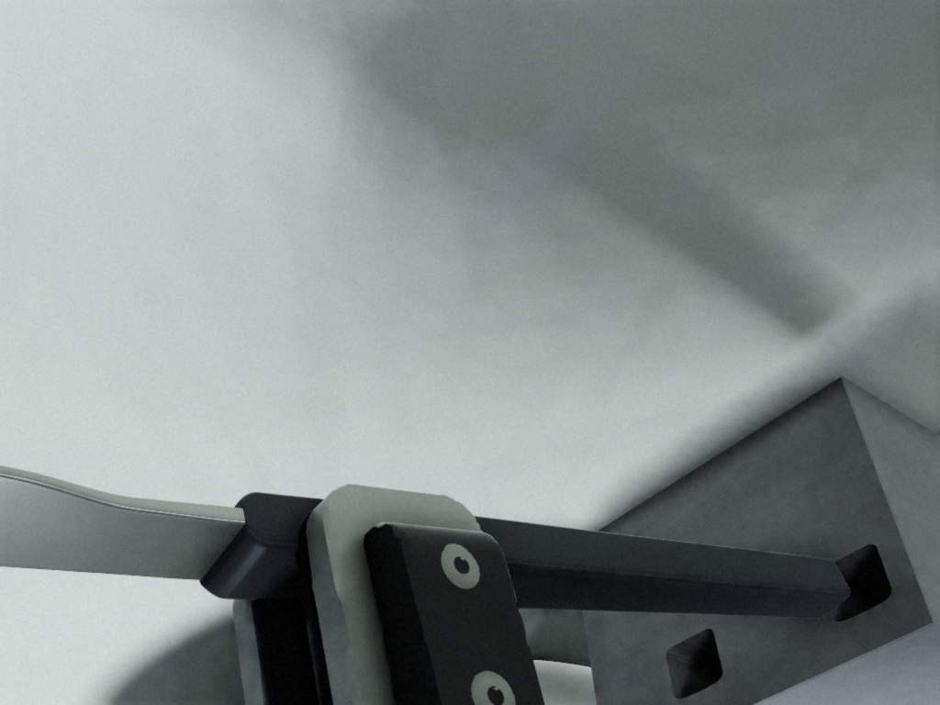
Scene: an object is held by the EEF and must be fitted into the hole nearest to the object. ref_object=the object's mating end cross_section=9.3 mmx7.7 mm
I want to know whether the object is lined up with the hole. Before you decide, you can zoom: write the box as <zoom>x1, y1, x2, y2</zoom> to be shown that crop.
<zoom>660, 425, 940, 705</zoom>
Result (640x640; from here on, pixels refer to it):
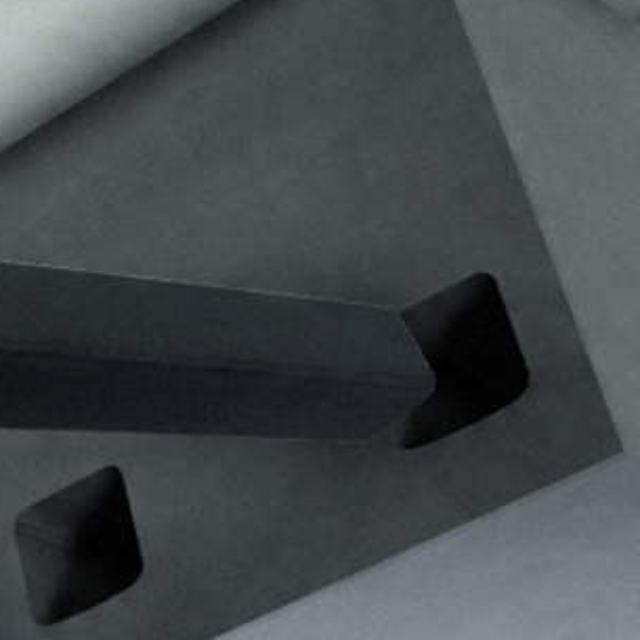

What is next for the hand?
Swing the object's back end 11° up in the image and 6° farther from the camera, pivoting on its leading end. Roll it 7° clockwise, as seen from its back end. Shift the object 2.9 mm up in the image. Then push it straight in.
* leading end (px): (379, 375)
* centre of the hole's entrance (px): (444, 362)
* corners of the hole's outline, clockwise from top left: (358, 334), (490, 265), (536, 393), (398, 460)
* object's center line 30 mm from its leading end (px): (124, 356)
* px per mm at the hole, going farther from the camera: 11.3
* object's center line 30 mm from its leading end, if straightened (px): (120, 263)
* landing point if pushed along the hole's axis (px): (427, 397)
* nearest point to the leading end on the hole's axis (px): (396, 341)
